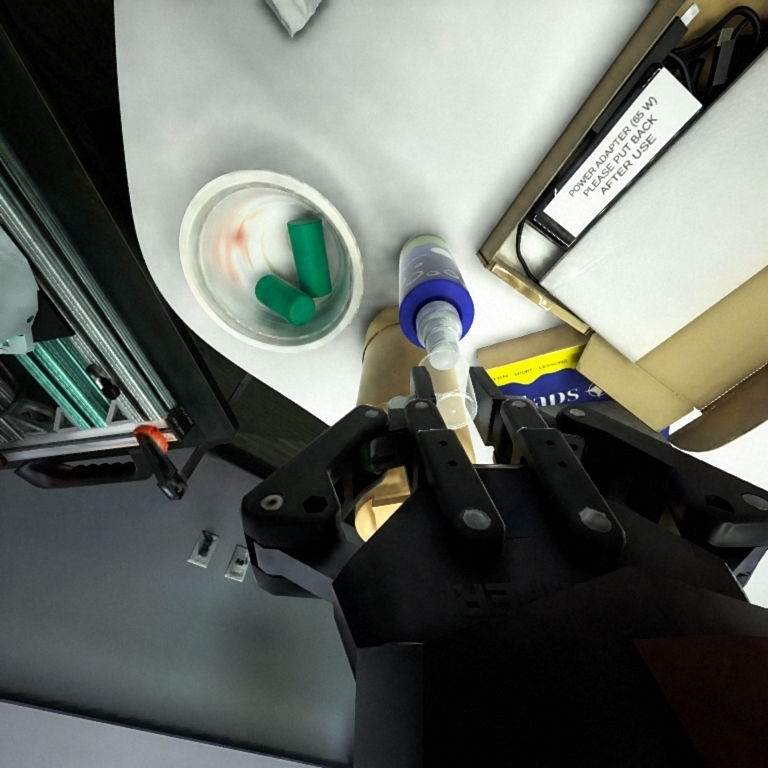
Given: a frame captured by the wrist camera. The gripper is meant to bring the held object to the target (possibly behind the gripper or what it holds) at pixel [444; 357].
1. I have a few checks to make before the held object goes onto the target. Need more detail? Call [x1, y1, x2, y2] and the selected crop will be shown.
[390, 320, 500, 430]
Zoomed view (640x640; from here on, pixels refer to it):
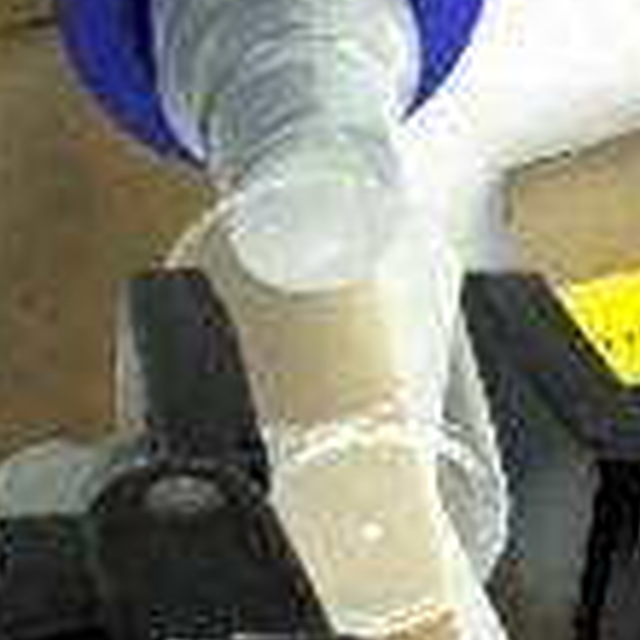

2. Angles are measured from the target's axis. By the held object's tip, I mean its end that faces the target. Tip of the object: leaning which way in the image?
Left

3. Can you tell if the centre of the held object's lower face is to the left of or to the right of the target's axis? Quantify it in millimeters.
Left, 2.6 mm
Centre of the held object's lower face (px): (304, 307)
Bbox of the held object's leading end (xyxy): [150, 170, 459, 435]
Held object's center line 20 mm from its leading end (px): (341, 435)
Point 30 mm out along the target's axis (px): (353, 402)
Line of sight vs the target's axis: 31.5 degrees
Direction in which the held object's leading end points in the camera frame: [-0.01, -0.54, 0.84]
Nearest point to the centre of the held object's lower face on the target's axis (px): (333, 296)
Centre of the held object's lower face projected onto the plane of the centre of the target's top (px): (290, 226)
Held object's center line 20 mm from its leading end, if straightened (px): (328, 443)
